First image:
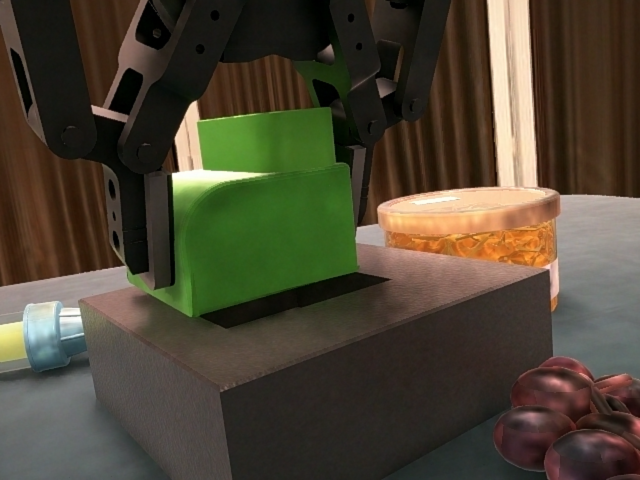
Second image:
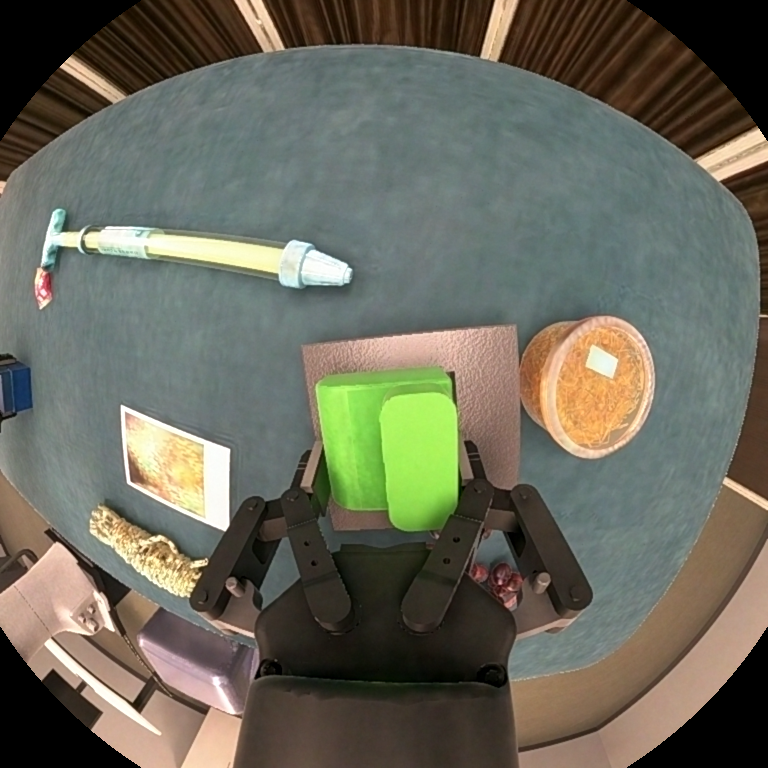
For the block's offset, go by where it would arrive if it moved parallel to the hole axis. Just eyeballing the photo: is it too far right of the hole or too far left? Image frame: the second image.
It's too far left.
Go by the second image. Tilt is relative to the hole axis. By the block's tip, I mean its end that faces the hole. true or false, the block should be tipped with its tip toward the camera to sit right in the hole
false
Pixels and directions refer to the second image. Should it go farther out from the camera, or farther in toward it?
Farther out from the camera, 4.5 mm.
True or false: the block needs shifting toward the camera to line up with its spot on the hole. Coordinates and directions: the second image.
False
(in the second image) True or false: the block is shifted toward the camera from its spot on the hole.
True
